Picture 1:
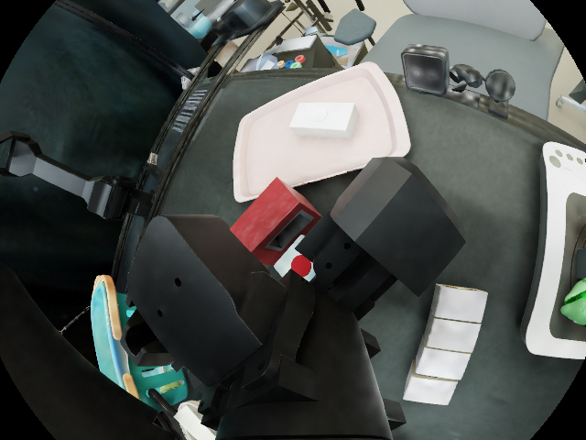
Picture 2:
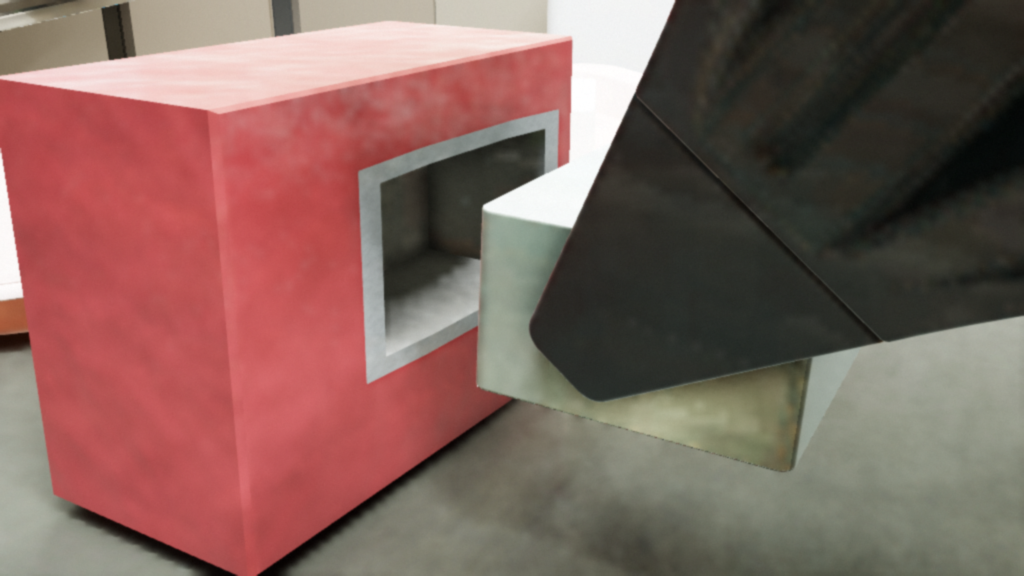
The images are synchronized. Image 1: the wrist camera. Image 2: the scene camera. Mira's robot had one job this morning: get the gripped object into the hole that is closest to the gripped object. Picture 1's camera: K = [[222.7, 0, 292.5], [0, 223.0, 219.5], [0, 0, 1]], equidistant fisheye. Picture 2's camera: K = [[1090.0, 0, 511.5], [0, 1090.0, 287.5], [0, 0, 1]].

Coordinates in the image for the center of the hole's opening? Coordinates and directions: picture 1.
[290, 232]

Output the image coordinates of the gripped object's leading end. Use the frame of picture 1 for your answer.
[292, 251]

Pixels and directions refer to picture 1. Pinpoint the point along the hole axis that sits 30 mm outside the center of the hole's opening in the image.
[309, 256]

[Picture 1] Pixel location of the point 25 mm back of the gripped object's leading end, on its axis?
[311, 271]

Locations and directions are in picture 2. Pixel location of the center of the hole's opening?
[471, 233]

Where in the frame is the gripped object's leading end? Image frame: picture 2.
[546, 253]

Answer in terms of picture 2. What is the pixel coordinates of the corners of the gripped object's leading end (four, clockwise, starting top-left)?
[476, 208], [611, 141], [599, 286], [470, 386]

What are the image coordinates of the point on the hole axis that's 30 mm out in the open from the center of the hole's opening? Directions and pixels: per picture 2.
[668, 272]

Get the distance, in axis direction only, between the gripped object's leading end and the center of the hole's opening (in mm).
16.8 mm

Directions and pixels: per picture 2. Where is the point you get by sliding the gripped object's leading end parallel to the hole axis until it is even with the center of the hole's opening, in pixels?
[437, 231]

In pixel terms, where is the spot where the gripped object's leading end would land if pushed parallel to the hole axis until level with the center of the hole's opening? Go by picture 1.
[282, 237]

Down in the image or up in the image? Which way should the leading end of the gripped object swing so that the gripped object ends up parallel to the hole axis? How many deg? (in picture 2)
down, 1°

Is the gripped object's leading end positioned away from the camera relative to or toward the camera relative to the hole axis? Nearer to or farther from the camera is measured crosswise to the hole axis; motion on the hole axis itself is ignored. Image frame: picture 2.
toward

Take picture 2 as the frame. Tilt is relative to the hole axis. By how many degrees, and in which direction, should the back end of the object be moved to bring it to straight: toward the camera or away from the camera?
5°, toward the camera

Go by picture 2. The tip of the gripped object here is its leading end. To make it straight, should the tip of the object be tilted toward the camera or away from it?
The tip should be tilted 5° away from the camera.

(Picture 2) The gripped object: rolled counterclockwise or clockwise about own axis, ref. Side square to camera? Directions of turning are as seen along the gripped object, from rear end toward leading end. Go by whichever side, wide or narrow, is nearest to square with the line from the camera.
counterclockwise
